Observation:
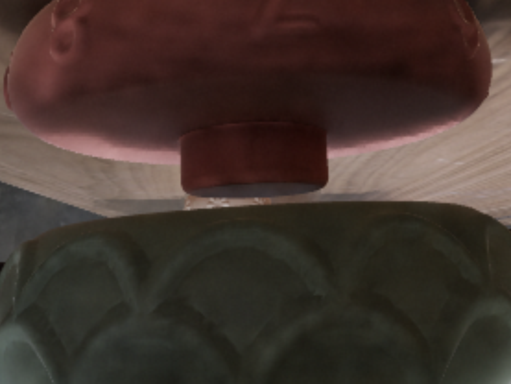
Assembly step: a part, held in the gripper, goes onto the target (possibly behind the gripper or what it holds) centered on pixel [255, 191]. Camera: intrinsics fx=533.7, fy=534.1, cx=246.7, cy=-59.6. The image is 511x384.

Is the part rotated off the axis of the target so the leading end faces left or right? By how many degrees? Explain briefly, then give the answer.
Leading end at (258, 222)
10 mm back along its center line: (263, 308)
If it were straight, that would be at (262, 308)
The difference has a component of 0.8 px right
At about 7.58 px/mm, that's 0.8 / 7.58 = 0.1 mm
Its back end leans asin(0.1 / 10) = 1° that way, so its leading end points left
=> Left, 1 degree
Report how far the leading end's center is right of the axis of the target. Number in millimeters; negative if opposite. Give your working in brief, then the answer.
Leading end at (258, 222), target at (255, 191)
Gap along the axis ≈ 5.7 mm
Pushed straight on, it lands at (256, 179)
Its miss has a component of 1.8 px right
Scale that way ≈ 6.23 px/mm
Offset = 1.8 / 6.23 = 0.3 mm
=> 0.3
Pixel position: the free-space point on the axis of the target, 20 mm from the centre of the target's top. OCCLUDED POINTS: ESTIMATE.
(261, 333)
